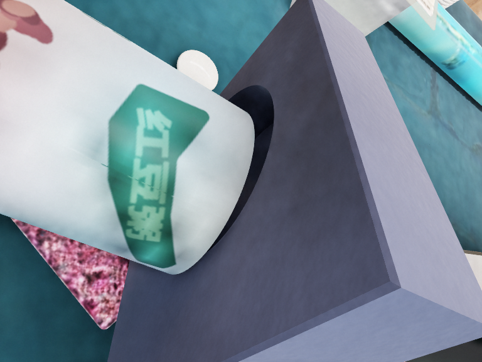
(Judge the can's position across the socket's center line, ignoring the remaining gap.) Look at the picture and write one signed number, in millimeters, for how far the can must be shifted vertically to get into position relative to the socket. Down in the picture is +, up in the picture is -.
-8.2 mm
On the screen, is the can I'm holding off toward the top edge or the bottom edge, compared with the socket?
bottom
